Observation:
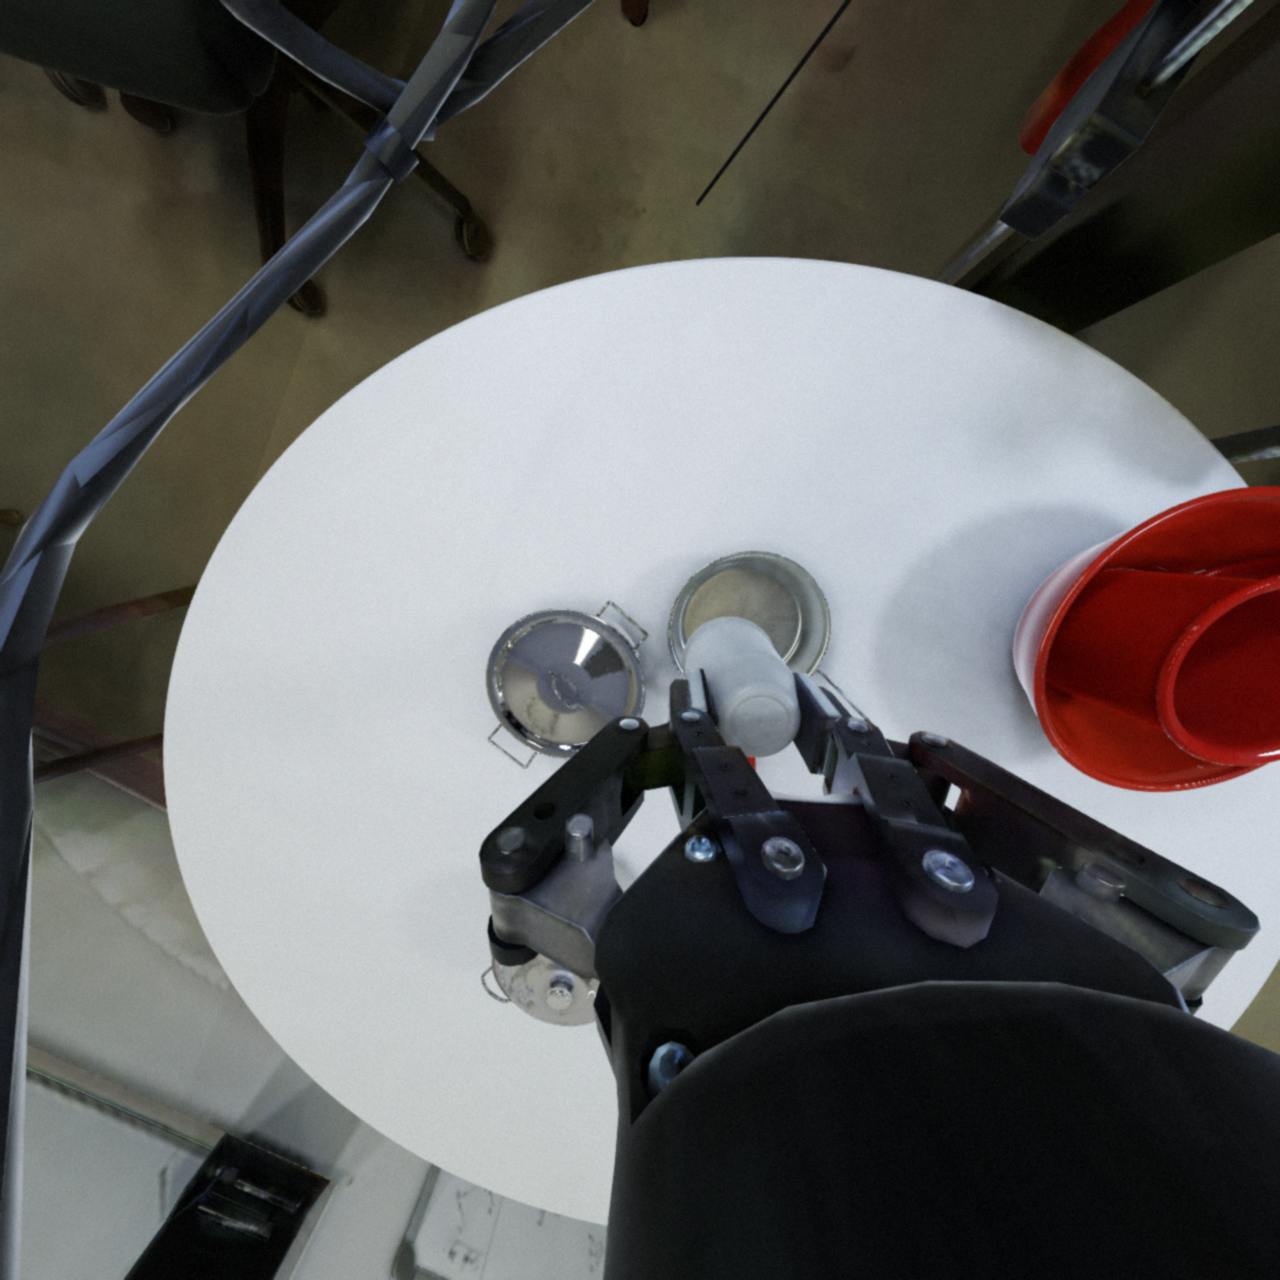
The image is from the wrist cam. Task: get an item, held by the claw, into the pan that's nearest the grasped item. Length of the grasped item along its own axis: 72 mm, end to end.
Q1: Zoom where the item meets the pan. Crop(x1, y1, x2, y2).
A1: crop(560, 420, 970, 830)
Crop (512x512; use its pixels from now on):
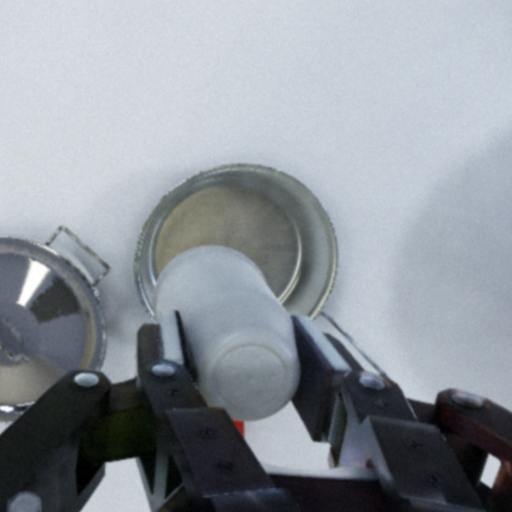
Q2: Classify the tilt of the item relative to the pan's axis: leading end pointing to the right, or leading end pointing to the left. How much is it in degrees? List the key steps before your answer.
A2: Leading end at (209, 300)
50 mm back along its center line: (233, 348)
If it were straight, that would be at (234, 350)
The difference has a component of 0.5 px to the left
At about 3.29 px/mm, that's 0.5 / 3.29 = 0.2 mm
Its back end leans asin(0.2 / 50) = 0° that way
Answer: 0 degrees
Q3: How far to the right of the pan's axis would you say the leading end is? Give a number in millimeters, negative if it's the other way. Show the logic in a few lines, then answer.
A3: Leading end at (209, 300), pan at (234, 266)
Gap along the axis ≈ 49.0 mm
Pushed straight in, it lands at (193, 270)
Its miss has a component of 40.8 px to the left
Scale that way ≈ 2.05 px/mm
Offset = 40.8 / 2.05 = 19.9 mm
Answer: -19.9
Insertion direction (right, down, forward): [0.05, -0.26, 0.97]
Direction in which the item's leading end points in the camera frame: [0.06, -0.24, 0.97]
